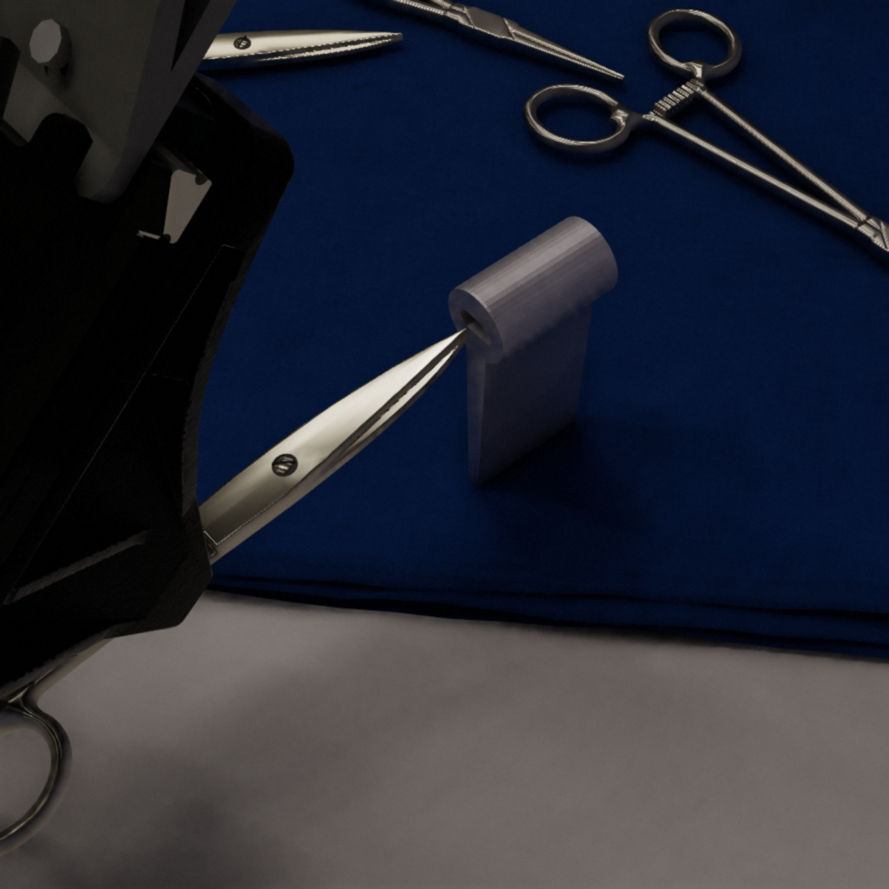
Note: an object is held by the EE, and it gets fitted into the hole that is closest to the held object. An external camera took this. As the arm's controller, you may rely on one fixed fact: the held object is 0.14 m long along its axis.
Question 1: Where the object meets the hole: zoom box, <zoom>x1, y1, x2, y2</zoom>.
<zoom>350, 270, 520, 440</zoom>
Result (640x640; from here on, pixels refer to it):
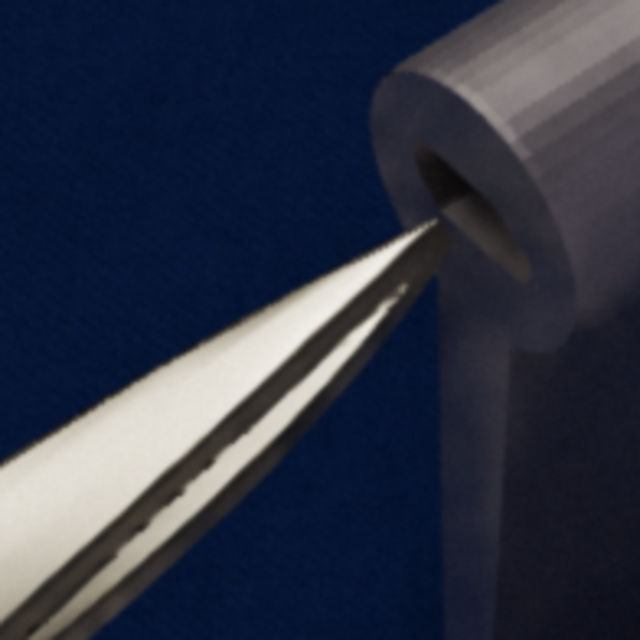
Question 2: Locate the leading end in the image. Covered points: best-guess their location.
[448, 229]
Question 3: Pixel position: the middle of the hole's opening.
[472, 213]
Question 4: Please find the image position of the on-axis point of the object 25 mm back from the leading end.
[92, 506]
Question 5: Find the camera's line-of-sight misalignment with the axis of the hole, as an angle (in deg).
65°
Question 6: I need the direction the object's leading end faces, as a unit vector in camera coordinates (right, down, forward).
[0.76, -0.60, 0.25]
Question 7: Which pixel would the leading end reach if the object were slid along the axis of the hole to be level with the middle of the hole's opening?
[472, 213]
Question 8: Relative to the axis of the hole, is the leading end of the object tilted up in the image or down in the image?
up
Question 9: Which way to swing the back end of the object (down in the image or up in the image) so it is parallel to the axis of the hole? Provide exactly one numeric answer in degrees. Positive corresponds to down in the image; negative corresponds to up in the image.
-5
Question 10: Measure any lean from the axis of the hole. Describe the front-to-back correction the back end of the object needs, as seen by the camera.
Leaning toward the camera
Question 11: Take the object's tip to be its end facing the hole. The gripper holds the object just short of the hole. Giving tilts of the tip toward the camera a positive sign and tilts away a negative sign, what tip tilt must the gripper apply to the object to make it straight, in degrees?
-7°
